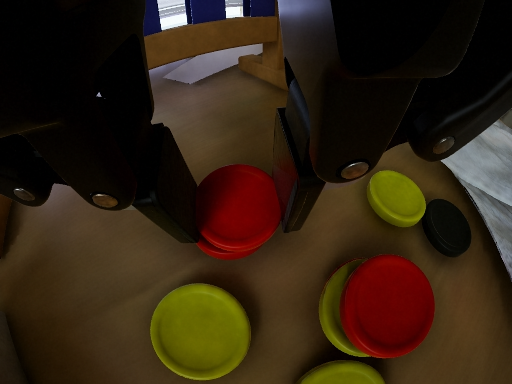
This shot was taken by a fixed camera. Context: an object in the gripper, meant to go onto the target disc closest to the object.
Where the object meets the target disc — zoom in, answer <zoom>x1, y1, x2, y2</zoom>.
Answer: <zoom>140, 110, 330, 300</zoom>
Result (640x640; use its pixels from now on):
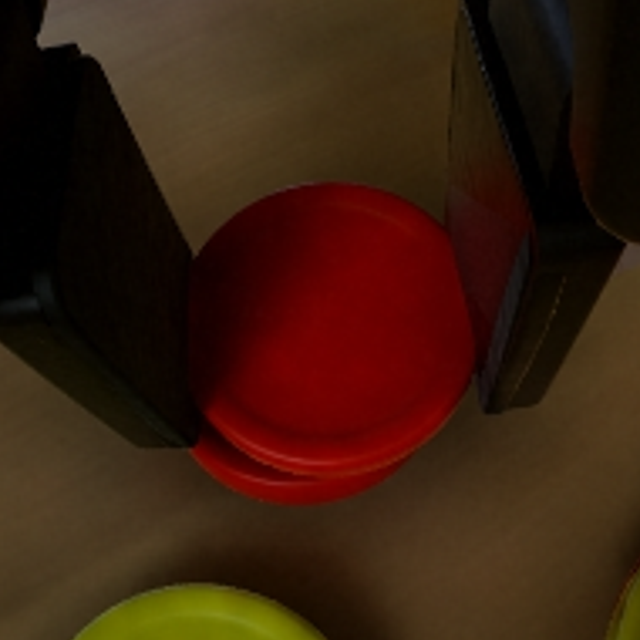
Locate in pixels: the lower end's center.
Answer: (330, 331)
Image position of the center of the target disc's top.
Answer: (300, 357)
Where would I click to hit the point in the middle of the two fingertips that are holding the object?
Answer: (332, 343)
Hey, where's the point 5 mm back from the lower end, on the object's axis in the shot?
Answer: (326, 314)
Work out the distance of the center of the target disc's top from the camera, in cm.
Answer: 8.4 cm
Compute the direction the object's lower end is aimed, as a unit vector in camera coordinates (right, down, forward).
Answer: [0.01, 0.42, 0.91]
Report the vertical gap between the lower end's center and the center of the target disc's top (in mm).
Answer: 4.2
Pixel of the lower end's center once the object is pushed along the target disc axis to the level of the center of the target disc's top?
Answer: (333, 354)
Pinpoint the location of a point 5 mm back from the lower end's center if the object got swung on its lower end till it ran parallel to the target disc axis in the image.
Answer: (326, 302)
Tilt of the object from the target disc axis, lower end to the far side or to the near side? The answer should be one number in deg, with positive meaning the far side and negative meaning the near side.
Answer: 15.9
